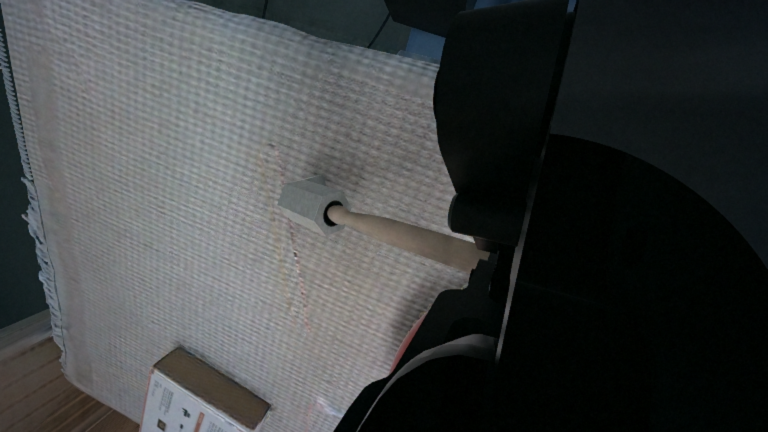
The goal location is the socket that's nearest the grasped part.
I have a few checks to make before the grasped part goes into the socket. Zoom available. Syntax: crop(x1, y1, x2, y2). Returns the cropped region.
crop(290, 140, 390, 240)
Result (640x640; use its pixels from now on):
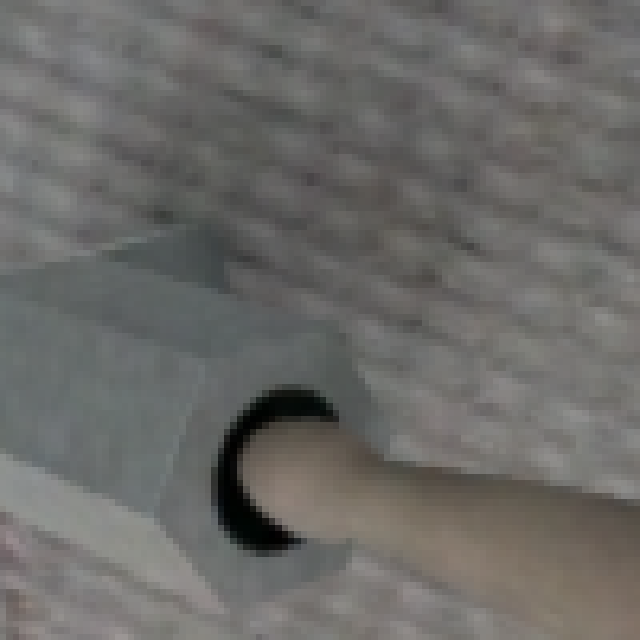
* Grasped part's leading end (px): x=254, y=457
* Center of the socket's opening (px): x=282, y=471
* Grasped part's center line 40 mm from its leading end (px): x=510, y=542
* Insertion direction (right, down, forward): [-0.76, -0.25, 0.60]
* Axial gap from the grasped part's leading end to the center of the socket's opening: 0.08 cm
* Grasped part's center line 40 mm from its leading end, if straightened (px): x=504, y=552
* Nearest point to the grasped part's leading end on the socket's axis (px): x=286, y=473
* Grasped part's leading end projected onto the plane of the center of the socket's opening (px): x=250, y=455

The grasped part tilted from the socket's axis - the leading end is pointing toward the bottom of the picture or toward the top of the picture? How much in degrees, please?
Down, 1.7 degrees

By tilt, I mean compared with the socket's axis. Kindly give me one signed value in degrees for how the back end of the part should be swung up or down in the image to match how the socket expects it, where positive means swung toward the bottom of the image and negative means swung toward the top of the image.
+1.7°

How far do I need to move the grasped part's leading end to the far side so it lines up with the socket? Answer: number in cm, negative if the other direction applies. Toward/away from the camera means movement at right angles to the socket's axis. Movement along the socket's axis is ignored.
0.55

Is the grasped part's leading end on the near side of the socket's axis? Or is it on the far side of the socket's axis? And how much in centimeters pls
Near side, 0.55 cm
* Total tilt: 1.8 degrees
